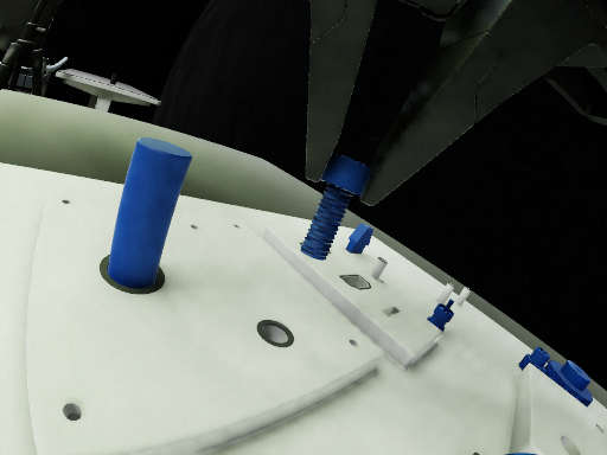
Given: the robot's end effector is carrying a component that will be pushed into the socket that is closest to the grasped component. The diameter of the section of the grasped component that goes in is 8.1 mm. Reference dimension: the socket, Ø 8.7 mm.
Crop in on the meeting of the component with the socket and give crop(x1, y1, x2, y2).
crop(200, 140, 430, 370)
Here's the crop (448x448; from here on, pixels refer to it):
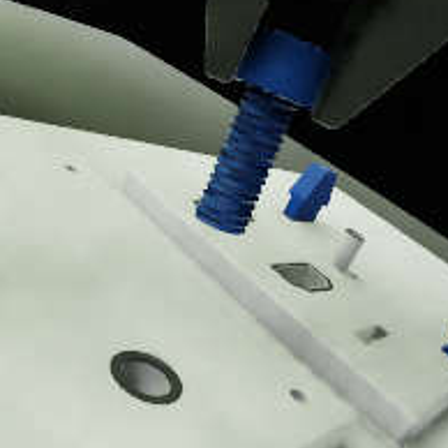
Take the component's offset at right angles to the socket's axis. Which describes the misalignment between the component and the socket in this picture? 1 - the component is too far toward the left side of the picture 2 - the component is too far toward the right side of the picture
1
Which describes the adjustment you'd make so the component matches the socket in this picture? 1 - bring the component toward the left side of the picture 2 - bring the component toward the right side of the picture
2
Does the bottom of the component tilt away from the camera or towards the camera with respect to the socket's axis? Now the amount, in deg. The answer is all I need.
5 degrees towards
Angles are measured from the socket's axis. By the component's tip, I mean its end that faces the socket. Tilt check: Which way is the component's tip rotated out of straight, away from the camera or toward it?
The tip is rotated 5° toward the camera.
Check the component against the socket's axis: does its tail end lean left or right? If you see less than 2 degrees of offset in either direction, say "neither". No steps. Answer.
Left
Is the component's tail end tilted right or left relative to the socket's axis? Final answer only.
Left
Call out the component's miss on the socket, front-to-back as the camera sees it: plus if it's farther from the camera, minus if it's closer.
+3 mm
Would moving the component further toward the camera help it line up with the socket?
Yes
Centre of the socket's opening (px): (146, 376)
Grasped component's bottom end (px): (218, 223)
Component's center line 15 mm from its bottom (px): (258, 128)
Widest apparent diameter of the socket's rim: 54 px
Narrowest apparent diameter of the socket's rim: 31 px
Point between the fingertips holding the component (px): (269, 95)
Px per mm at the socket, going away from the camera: 3.6
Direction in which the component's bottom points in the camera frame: [-0.38, 0.91, 0.16]
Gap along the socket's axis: 0.028 m
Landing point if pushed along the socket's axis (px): (145, 363)
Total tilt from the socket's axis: 7 degrees
